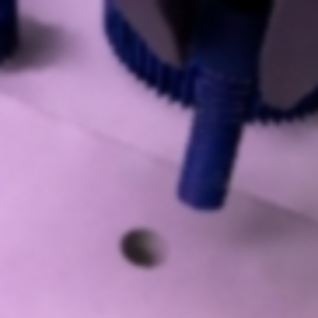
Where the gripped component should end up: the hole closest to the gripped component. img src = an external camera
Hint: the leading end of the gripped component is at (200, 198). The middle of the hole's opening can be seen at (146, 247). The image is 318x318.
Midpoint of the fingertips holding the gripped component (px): (227, 62)
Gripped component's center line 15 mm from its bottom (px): (222, 101)
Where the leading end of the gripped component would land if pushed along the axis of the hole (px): (190, 250)
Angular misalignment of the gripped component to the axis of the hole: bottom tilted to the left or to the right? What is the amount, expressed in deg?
4° left
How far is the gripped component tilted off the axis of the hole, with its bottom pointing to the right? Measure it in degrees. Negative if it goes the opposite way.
-4
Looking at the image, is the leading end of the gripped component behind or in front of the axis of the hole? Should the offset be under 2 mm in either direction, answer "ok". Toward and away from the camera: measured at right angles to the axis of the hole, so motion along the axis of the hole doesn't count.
ok
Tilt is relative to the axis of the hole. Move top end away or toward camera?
toward
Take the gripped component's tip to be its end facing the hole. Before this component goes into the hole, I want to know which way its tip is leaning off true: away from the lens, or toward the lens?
Toward the lens
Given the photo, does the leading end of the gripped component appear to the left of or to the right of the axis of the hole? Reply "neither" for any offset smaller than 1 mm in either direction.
Right
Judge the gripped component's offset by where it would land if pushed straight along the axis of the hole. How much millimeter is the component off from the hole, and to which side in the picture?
7.8 mm to the right
